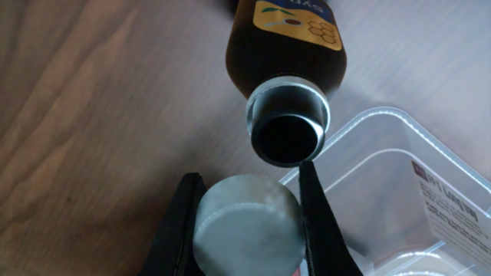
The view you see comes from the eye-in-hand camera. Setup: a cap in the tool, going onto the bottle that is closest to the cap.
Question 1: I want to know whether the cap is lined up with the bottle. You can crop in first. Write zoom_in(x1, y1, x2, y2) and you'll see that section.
zoom_in(150, 16, 410, 276)
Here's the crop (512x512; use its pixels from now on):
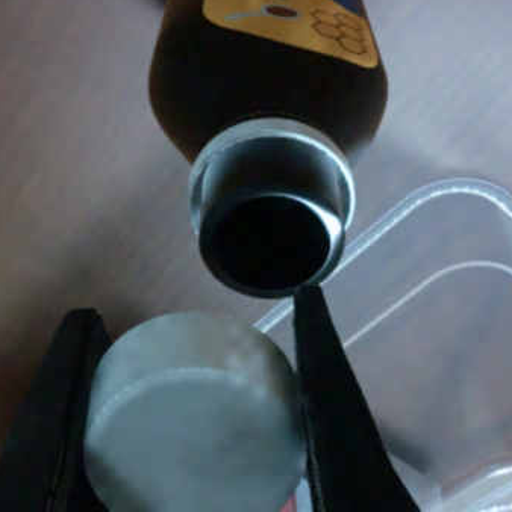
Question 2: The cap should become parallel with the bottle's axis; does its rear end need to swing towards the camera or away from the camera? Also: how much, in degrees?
10° away
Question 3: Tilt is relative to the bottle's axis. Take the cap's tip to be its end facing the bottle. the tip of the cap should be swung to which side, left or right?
right
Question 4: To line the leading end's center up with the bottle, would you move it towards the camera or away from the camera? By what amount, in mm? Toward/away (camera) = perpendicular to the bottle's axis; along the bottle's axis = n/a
8 mm towards
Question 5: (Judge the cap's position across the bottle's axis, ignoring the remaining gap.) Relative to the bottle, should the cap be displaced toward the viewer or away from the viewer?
Toward the viewer
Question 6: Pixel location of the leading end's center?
(194, 400)
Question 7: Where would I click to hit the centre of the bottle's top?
(271, 244)
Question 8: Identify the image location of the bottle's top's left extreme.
(197, 242)
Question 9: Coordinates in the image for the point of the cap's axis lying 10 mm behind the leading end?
(194, 443)
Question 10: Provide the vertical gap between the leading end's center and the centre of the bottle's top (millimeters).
29
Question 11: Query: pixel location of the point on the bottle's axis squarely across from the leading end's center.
(274, 365)
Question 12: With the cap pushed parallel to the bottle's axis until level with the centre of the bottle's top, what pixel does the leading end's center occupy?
(203, 278)
